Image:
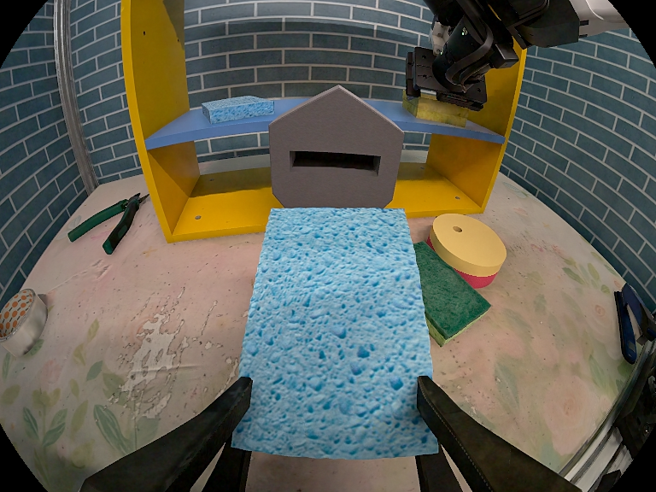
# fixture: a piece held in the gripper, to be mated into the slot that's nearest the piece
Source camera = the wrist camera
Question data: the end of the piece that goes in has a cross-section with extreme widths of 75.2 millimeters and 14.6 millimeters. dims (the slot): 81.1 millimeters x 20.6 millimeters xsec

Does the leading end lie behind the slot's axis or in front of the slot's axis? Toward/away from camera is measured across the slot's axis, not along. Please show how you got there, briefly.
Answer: Leading end at (337, 215), slot at (334, 163)
Gap along the axis ≈ 94.3 mm
Pushed straight in, it lands at (336, 158)
Its miss has a component of 4.4 px toward the viewer
Scale that way ≈ 1.04 px/mm
Offset = 4.4 / 1.04 = 4.2 mm
Answer: In front
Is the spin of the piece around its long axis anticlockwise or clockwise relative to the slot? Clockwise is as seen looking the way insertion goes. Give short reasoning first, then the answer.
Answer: Across its leading end, its midline runs from (273, 216) to (401, 216)
Matched to the slot, that would run from (272, 212) to (401, 219)
So it's rolled about 4° anticlockwise
Answer: Anticlockwise
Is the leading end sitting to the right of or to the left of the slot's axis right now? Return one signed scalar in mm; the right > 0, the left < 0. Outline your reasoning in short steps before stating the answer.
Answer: Leading end at (337, 215), slot at (334, 163)
Gap along the axis ≈ 94.3 mm
Pushed straight in, it lands at (336, 158)
Its miss has a component of 2.3 px to the right
Scale that way ≈ 1.13 px/mm
Offset = 2.3 / 1.13 = 2.0 mm
Answer: 2.0
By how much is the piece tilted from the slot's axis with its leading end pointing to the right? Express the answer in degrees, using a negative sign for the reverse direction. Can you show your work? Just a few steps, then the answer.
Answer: Leading end at (337, 215)
50 mm back along its center line: (336, 294)
If it were straight, that would be at (337, 280)
The difference has a component of 0.5 px to the left
At about 2.3 px/mm, that's 0.5 / 2.3 = 0.2 mm
Its back end leans asin(0.2 / 50) = 0° that way
Answer: 0
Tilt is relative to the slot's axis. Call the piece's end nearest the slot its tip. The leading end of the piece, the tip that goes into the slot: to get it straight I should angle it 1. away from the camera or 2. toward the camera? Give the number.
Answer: 1
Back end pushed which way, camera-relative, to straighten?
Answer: Toward the camera.
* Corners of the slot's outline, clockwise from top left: (289, 150), (381, 156), (377, 176), (289, 171)
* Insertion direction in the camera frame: [0.03, -0.63, 0.77]
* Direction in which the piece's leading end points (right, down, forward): [0.03, -0.79, 0.62]
